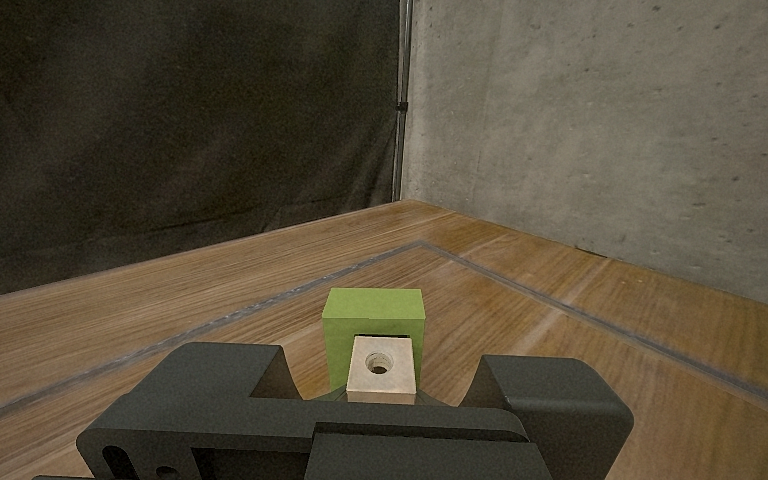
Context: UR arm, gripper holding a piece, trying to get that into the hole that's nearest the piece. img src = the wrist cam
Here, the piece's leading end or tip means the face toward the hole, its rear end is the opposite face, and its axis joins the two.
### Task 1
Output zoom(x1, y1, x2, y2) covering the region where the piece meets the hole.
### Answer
zoom(310, 270, 490, 450)
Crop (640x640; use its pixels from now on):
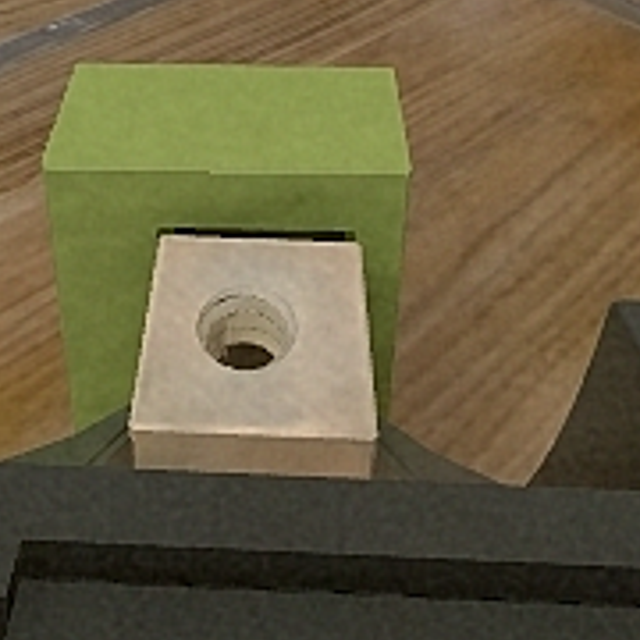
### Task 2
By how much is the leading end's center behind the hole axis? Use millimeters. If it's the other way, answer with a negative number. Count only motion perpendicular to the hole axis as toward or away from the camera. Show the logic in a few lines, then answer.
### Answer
Leading end at (255, 378), hole at (256, 370)
Gap along the axis ≈ 5.7 mm
Pushed straight in, it lands at (256, 347)
Its miss has a component of 23.3 px toward the viewer
Scale that way ≈ 4.21 px/mm
Offset = 23.3 / 4.21 = 5.5 mm
Final answer: -5.5
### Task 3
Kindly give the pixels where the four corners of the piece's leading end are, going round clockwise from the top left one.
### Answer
(160, 232), (360, 240), (335, 500), (167, 493)
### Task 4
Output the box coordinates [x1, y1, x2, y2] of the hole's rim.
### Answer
[156, 227, 356, 492]
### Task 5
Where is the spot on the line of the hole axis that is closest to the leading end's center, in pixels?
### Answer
(255, 401)
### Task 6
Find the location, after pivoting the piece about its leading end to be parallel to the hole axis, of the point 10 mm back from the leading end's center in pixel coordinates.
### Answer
(253, 437)
